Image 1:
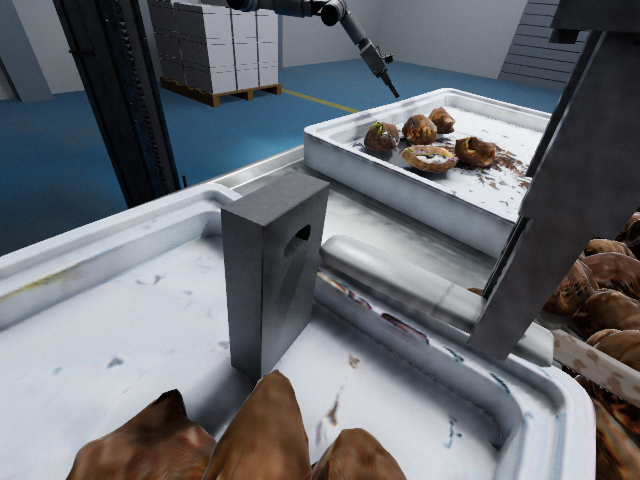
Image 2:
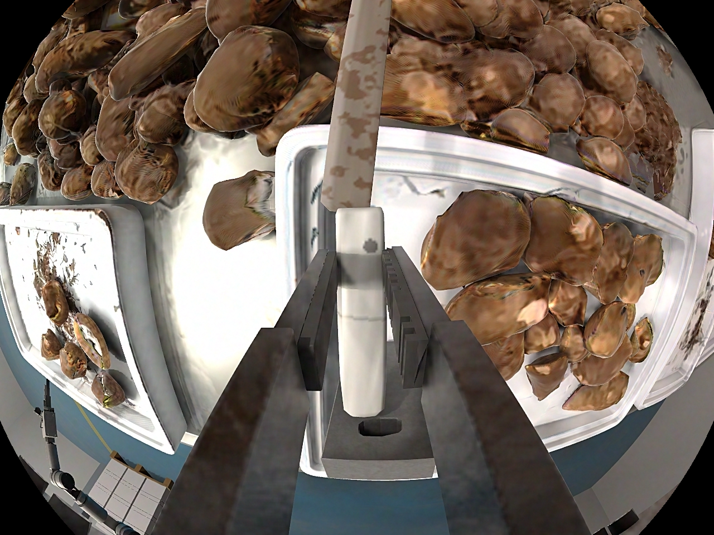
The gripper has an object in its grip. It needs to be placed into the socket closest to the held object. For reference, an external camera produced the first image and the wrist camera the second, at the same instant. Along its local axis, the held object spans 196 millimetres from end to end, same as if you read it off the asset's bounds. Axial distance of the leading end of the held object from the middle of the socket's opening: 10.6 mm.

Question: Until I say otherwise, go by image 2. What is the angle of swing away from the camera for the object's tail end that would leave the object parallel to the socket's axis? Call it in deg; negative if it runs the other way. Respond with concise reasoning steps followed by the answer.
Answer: If it were straight, the object would be seen about 41° from end-on
It's seen about 41° from end-on
Its tail end leans 41 - 41 = 0°
Answer: 0
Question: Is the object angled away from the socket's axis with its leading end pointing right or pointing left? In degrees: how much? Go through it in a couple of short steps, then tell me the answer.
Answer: Leading end at (364, 414)
50 mm back along its center line: (363, 329)
If it were straight, that would be at (354, 331)
The difference has a component of 8.6 px right
At about 2.54 px/mm, that's 8.6 / 2.54 = 3.4 mm
Its tail end leans asin(3.4 / 50) = 4° that way, so its leading end points left
Answer: 4° left
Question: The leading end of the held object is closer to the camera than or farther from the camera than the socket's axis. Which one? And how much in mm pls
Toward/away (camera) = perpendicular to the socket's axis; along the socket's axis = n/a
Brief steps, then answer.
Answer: Image 2: leading end at (364, 414), socket at (380, 426)
Image 1: leading end at (325, 243), socket at (297, 242)
Let g be the gap along the axis, d the offset away from image 2's camera, and s the offset to the right in image 2
s ≈ -7.8 mm
In image 2 it looks 7.1 mm out along the axis: 0.61 g + 0.79 d + 0.03 s = 7.1
In image 1 it looks 12.2 mm out along the axis: 0.91 g + 0.29 d - 0.29 s = 12.2
Solving: g = 10.6 mm, d = 1.1 mm
Answer: 1.1 mm farther
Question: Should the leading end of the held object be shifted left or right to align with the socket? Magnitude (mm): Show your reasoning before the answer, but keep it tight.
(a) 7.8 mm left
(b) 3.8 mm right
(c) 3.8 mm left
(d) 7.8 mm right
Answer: Leading end at (364, 414), socket at (380, 426)
Gap along the axis ≈ 10.6 mm
Pushed straight in, it lands at (365, 426)
Its miss has a component of 15.1 px left
Scale that way ≈ 1.94 px/mm
Offset = 15.1 / 1.94 = 7.8 mm
Answer: d
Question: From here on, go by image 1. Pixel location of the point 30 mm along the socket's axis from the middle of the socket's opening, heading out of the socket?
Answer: (355, 266)
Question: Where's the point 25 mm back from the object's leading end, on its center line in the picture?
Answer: (371, 265)
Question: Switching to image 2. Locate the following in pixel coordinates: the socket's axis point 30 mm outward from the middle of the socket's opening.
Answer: (378, 387)
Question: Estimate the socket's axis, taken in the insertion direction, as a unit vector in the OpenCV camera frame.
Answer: [0.09, 0.95, 0.31]
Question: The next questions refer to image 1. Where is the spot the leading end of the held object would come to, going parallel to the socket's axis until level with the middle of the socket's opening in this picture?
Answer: (306, 235)
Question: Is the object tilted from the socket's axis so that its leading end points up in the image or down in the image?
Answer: Up
